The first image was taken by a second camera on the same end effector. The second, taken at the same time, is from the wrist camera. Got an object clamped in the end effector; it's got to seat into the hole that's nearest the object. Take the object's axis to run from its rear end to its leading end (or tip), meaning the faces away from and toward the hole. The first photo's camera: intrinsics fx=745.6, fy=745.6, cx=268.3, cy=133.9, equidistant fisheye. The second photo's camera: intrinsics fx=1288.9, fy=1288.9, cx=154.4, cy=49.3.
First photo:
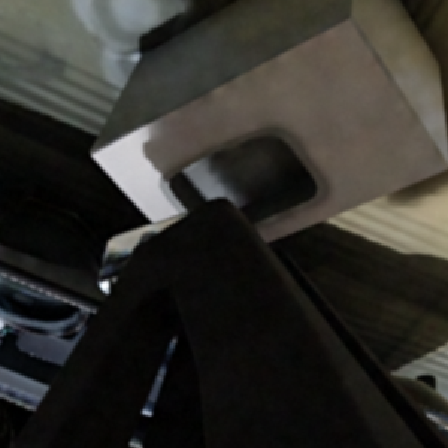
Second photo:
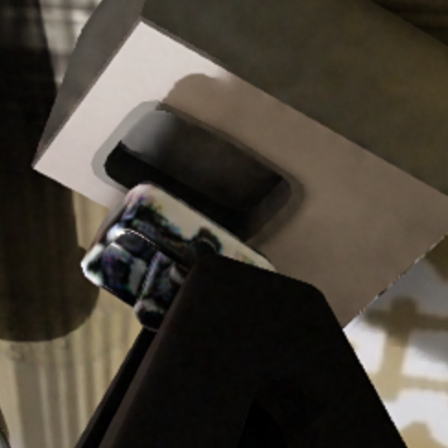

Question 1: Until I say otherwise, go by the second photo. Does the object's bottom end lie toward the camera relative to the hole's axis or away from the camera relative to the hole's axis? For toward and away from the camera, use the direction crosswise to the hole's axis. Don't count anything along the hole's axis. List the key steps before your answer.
The second photo: leading end at (189, 246), hole at (198, 177)
The first photo: leading end at (178, 246), hole at (240, 186)
Let g be the gap along the axis, d the offset away from the second photo's camera, and s the offset to the right in the second photo
s ≈ 0.6 mm
In the second photo it looks 7.6 mm out along the axis: 0.68 g + 0.73 d = 7.6
In the first photo it looks -6.1 mm across the axis (right is positive): 0.93 d + 0.37 s = -6.1
Solving: g = 18.5 mm, d = -6.8 mm
Answer: toward

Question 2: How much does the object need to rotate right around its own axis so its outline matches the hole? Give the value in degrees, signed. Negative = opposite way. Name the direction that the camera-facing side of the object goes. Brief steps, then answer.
Across its leading end, its midline runs from (117, 199) to (260, 292)
Matched to the hole, that would run from (117, 200) to (261, 291)
So it's rolled about 0°
Answer: 0

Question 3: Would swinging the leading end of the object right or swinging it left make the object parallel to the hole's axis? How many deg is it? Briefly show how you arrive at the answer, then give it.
Leading end at (189, 246)
10 mm back along its center line: (165, 311)
If it were straight, that would be at (175, 314)
The difference has a component of 10.9 px left
At about 9.64 px/mm, that's 10.9 / 9.64 = 1.1 mm
Its rear end leans asin(1.1 / 10) = 6° that way, so its leading end points right
Answer: left, 6°
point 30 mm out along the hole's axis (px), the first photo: (203, 338)
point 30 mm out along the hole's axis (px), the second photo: (159, 366)
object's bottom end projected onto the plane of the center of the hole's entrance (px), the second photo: (212, 138)
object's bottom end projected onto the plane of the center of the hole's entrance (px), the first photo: (205, 162)

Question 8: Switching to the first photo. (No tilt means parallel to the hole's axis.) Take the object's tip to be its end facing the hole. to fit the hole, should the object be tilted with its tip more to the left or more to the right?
left
